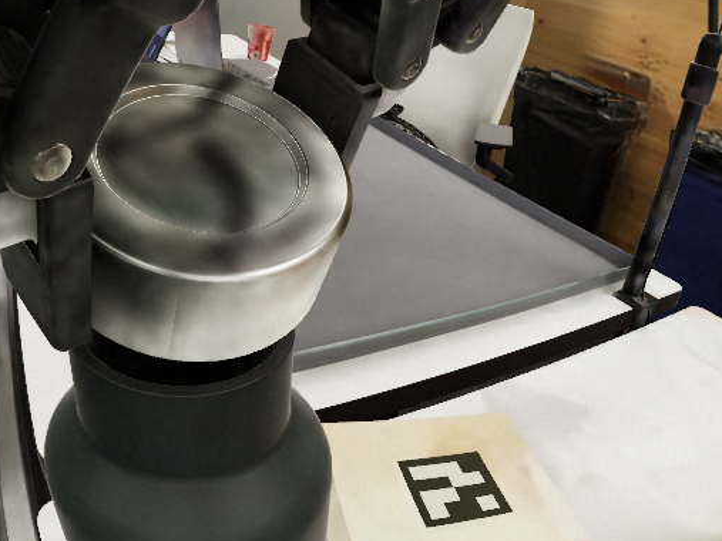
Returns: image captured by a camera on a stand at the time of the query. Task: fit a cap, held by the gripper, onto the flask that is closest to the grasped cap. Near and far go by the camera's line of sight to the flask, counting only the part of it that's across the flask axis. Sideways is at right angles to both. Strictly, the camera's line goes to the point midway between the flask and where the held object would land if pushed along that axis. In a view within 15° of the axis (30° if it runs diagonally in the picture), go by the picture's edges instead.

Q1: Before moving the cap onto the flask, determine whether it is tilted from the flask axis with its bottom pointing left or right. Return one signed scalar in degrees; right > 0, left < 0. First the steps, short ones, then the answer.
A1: Bottom at (182, 237)
20 mm back along its center line: (199, 157)
If it were straight, that would be at (186, 137)
The difference has a component of 13.5 px right
At about 5.51 px/mm, that's 13.5 / 5.51 = 2.5 mm
Its top leans asin(2.5 / 20) = 7° that way, so its bottom points left
So: -7

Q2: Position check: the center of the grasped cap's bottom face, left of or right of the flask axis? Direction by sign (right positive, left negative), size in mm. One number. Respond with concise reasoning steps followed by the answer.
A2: Bottom at (182, 237), flask at (179, 318)
Gap along the axis ≈ 18.5 mm
Pushed straight on, it lands at (182, 318)
Its miss has a component of 2.5 px right
Scale that way ≈ 4.74 px/mm
Offset = 2.5 / 4.74 = 0.5 mm
So: 0.5

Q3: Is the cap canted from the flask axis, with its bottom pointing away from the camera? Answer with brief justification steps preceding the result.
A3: If it were straight, the cap would be seen about 63° from end-on
It's seen about 44° from end-on
Its top leans 63 - 44 = 19° toward the camera, so its bottom points away from the camera
So: yes
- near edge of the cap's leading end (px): (176, 362)
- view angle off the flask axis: 56°
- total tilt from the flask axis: 21°
